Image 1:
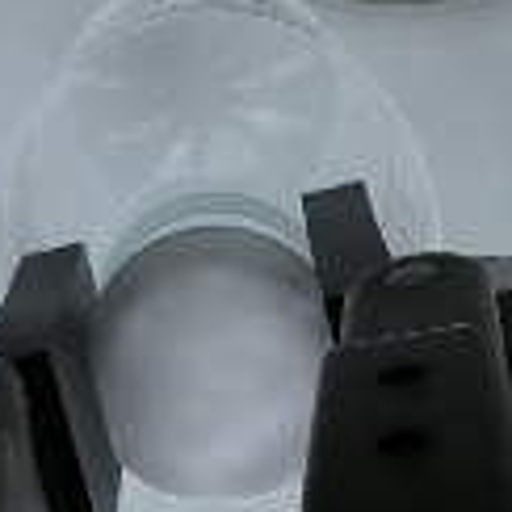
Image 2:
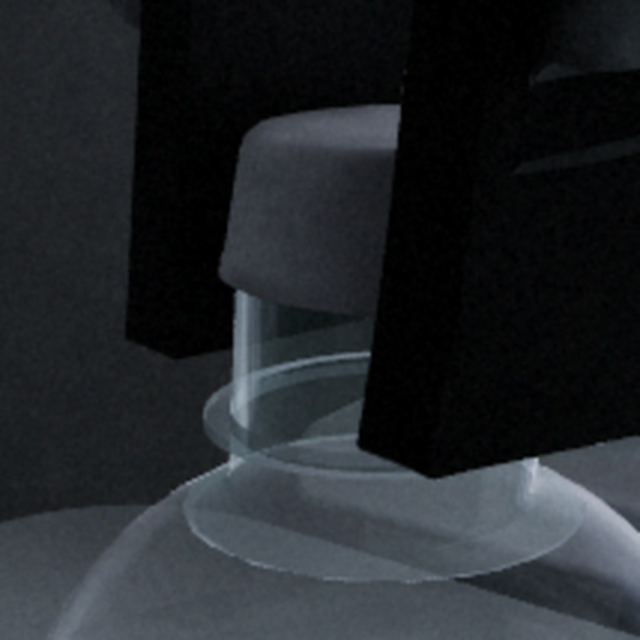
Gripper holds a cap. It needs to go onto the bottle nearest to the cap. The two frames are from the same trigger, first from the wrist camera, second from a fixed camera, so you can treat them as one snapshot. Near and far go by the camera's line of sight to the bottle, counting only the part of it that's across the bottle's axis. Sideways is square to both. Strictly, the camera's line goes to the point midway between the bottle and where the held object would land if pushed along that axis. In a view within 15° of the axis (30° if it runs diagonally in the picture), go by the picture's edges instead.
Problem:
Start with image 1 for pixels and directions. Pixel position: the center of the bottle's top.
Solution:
[215, 313]
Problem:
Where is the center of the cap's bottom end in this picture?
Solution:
[215, 345]
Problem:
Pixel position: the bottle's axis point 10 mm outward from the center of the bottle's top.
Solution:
[218, 340]
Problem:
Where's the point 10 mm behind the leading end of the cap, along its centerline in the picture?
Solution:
[217, 385]
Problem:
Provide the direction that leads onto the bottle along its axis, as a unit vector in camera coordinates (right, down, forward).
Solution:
[0.02, -0.16, 0.99]
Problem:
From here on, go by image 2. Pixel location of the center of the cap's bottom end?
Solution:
[400, 275]
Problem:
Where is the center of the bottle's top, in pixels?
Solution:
[382, 400]
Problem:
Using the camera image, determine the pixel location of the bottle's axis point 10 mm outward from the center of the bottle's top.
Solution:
[394, 281]
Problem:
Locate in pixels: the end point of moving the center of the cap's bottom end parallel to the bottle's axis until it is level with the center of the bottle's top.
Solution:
[388, 400]
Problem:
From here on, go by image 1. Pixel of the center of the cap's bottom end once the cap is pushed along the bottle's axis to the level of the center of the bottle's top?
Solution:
[213, 316]
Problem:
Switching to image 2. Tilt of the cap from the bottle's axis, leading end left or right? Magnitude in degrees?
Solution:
6° left
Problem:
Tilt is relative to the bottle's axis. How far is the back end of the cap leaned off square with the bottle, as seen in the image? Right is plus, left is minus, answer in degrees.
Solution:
6°
